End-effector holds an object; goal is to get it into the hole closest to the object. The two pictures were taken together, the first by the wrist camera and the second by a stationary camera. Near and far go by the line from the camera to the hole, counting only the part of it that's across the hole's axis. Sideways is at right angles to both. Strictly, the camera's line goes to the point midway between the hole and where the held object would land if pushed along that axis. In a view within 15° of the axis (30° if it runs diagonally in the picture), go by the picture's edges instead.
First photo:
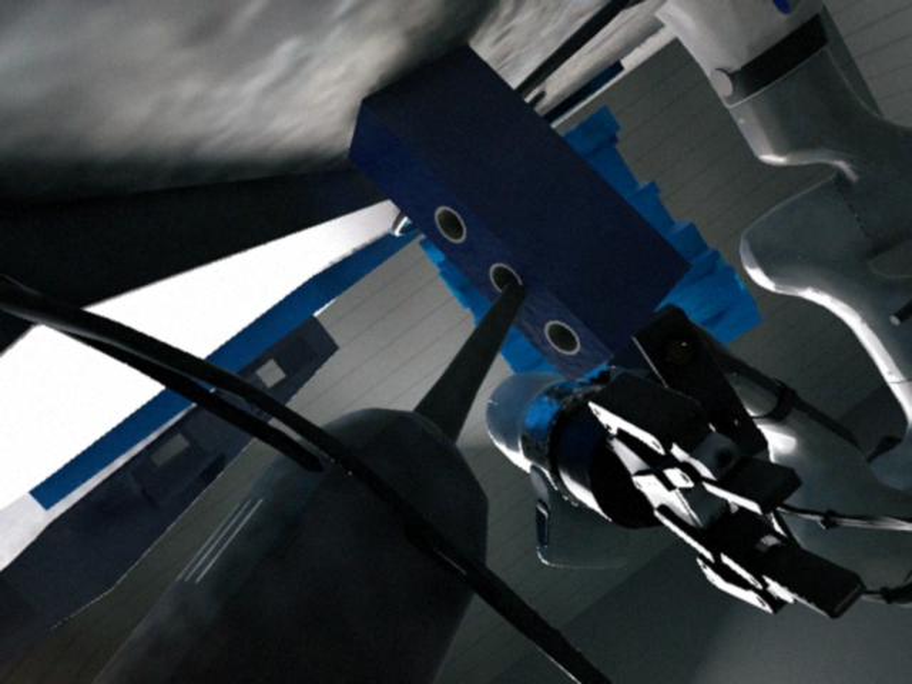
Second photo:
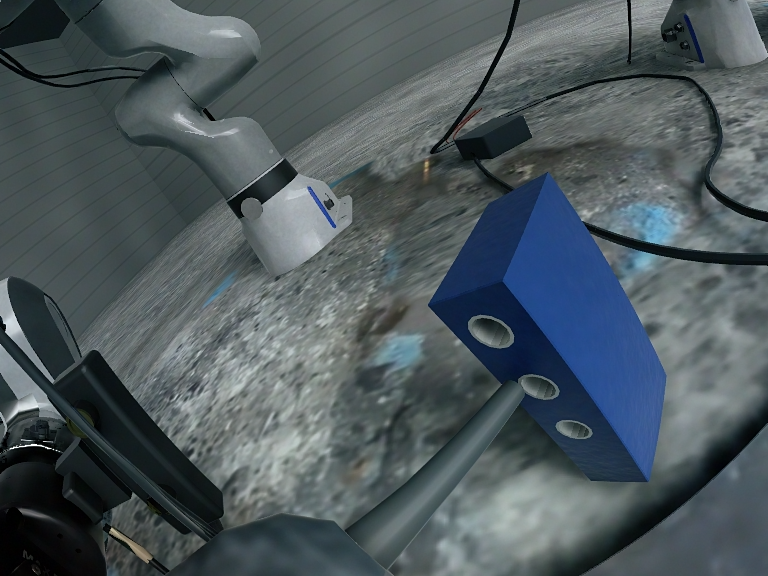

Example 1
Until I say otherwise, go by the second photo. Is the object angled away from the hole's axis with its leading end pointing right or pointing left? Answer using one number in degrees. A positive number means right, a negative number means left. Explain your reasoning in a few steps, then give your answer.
Leading end at [514, 389]
50 mm back along its center line: [399, 518]
If it were straight, that would be at [440, 545]
The difference has a component of 48.0 px left
At about 3.91 px/mm, that's 48.0 / 3.91 = 12.3 mm
Its tail end leans asin(12.3 / 50) = 14° that way, so its leading end points right
So: 14
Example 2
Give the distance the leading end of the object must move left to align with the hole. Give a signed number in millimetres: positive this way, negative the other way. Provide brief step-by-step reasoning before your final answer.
Leading end at [514, 389], hole at [538, 387]
Gap along the axis ≈ 3.6 mm
Pushed straight in, it lands at [518, 379]
Its miss has a component of 21.8 px left
Scale that way ≈ 3.22 px/mm
Offset = 21.8 / 3.22 = 6.8 mm
So: -6.8
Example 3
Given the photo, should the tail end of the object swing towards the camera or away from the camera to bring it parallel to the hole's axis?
Away
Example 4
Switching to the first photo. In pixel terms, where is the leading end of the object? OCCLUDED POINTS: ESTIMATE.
[515, 291]
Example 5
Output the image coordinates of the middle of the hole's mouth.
[505, 280]
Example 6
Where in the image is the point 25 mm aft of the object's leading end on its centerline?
[484, 343]
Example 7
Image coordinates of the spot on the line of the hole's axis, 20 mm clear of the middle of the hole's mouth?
[467, 315]
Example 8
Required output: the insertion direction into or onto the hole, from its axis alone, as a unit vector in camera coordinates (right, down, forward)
[0.64, -0.59, 0.49]
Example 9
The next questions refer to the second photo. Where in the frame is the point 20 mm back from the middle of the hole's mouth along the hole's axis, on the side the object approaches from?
[516, 445]
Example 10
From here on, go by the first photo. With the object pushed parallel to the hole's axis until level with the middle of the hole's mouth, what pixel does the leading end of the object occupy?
[522, 285]
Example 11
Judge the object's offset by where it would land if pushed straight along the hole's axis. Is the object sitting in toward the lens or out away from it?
in
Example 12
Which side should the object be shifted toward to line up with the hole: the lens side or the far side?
the far side
